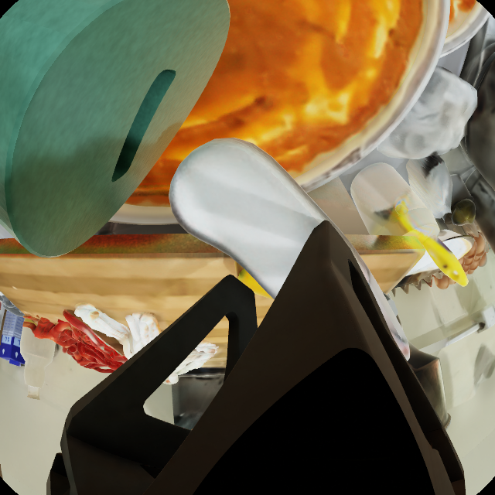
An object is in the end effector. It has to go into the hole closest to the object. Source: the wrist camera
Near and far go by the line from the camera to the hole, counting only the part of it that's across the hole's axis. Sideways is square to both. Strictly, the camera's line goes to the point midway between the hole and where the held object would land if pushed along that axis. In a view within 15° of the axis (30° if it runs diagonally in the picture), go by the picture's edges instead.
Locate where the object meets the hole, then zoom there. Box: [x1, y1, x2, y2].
[100, 20, 390, 310]
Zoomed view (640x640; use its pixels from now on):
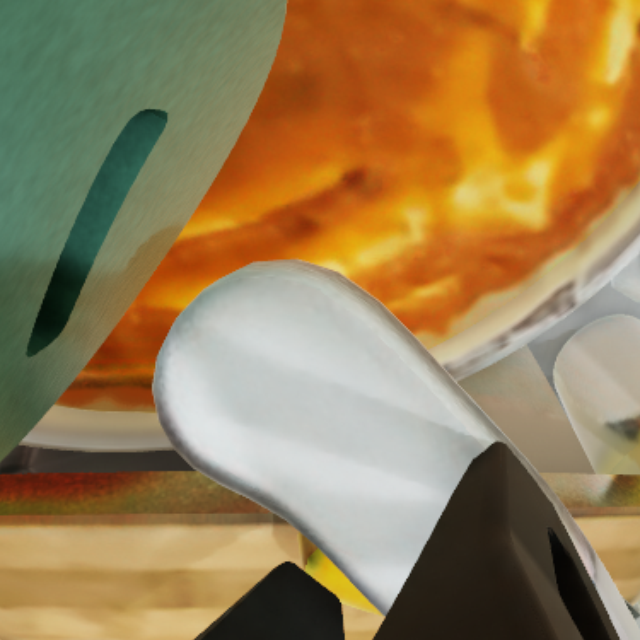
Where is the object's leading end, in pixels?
x=191, y=303
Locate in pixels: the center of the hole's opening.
x=87, y=239
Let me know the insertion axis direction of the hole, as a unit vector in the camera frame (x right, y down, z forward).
[-0.80, -0.53, -0.28]
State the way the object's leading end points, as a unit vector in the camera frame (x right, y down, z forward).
[-0.65, -0.68, -0.33]
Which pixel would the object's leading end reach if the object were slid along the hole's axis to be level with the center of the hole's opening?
x=88, y=235
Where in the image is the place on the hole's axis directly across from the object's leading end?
x=190, y=306
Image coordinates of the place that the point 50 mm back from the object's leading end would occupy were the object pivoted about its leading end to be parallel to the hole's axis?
x=459, y=497
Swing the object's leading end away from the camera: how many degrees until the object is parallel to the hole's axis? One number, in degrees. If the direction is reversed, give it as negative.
1
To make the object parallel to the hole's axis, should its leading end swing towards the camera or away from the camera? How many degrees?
Away, 1°
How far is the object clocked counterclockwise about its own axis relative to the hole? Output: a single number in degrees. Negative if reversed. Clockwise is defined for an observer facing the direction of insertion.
10
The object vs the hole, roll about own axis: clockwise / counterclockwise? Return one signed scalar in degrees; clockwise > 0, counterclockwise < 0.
-10
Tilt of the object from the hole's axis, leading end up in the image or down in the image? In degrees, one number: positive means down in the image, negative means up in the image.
-12
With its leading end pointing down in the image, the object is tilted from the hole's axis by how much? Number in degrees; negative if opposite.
-12
